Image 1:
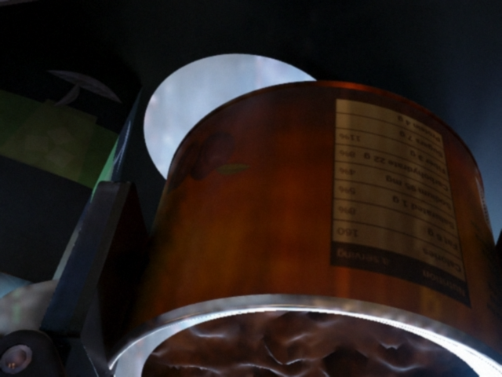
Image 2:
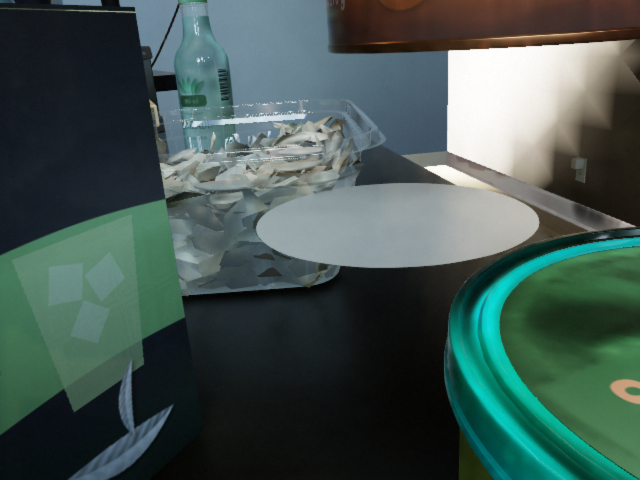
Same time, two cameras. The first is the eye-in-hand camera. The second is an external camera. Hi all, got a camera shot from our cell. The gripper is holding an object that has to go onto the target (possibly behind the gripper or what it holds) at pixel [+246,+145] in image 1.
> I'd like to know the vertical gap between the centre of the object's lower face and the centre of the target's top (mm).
41.1
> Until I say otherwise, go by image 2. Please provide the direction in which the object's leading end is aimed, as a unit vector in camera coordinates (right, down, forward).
[0.06, 0.94, 0.35]
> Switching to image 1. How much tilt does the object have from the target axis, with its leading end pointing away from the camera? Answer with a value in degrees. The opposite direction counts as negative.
-1
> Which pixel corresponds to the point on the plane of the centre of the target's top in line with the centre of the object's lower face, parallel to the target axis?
(325, 118)
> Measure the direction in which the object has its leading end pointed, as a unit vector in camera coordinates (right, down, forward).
[0.12, -0.70, 0.70]
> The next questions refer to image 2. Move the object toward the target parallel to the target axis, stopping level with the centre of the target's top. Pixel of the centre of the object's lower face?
(489, 199)
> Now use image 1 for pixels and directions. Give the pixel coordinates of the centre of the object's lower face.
(319, 209)
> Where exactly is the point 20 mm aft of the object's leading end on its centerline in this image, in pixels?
(316, 267)
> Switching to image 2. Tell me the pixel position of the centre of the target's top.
(392, 215)
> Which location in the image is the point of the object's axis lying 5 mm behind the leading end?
(495, 20)
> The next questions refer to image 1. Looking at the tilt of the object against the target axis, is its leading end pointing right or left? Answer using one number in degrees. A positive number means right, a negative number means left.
-1
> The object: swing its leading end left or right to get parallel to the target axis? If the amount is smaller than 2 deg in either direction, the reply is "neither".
neither
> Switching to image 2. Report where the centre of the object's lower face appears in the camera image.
(494, 42)
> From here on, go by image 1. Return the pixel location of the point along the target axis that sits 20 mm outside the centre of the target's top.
(238, 185)
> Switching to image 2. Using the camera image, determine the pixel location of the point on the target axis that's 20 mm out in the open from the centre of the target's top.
(391, 138)
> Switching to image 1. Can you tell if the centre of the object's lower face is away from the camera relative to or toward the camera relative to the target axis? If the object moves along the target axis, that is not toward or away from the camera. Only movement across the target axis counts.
toward
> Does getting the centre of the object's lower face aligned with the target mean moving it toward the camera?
no
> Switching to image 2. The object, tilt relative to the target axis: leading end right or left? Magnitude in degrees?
1 deg left
